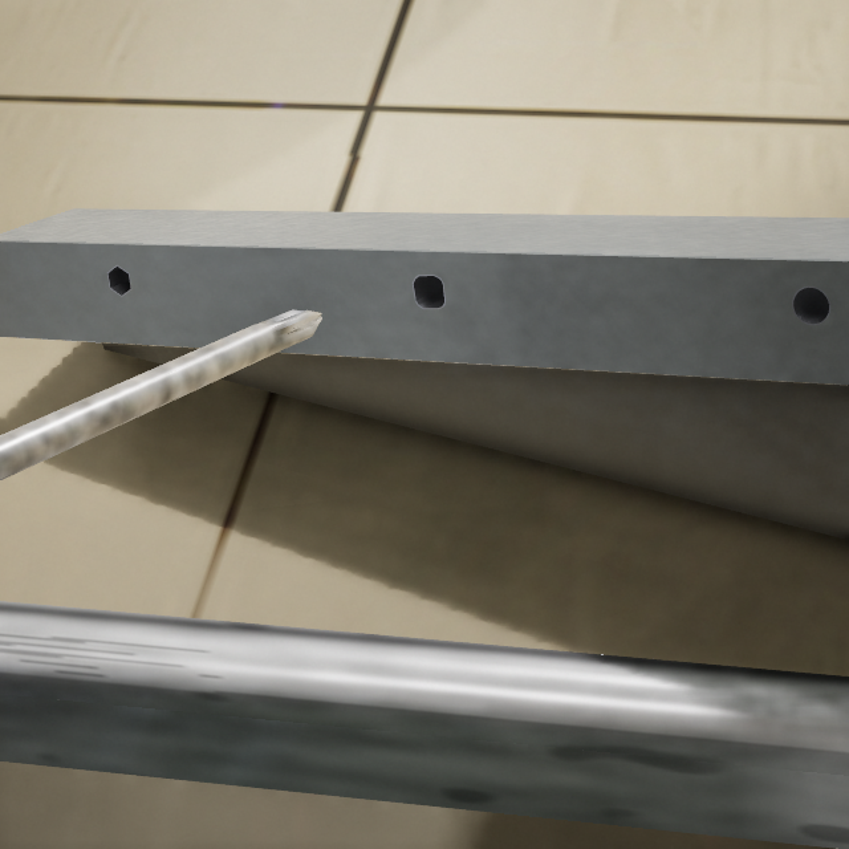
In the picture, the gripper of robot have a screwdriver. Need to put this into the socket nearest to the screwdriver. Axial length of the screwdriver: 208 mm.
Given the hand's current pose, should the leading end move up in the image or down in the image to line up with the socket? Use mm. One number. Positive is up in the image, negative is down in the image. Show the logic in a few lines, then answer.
Leading end at (319, 316), socket at (429, 292)
Gap along the axis ≈ 31.7 mm
Pushed straight in, it lands at (418, 269)
Its miss has a component of 25.6 px up in the image
Scale that way ≈ 5.62 px/mm
Offset = 25.6 / 5.62 = 4.6 mm
=> -4.6

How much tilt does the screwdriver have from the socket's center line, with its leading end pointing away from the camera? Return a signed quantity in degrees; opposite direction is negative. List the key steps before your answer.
If it were straight, the screwdriver would be seen about 38° from end-on
It's seen about 37° from end-on
Its rear end leans 38 - 37 = 1° towards the camera, so its leading end points away from the camera
=> 1

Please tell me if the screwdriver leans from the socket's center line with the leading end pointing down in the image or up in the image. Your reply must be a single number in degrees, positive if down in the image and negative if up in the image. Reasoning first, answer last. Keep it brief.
Leading end at (319, 316)
50 mm back along its center line: (128, 401)
If it were straight, that would be at (127, 406)
The difference has a component of 4.6 px up in the image
At about 6.87 px/mm, that's 4.6 / 6.87 = 0.7 mm
Its rear end leans asin(0.7 / 50) = 1° that way, so its leading end points down in the image
=> 1

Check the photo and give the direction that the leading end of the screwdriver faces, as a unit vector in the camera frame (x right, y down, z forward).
[0.51, -0.29, 0.81]
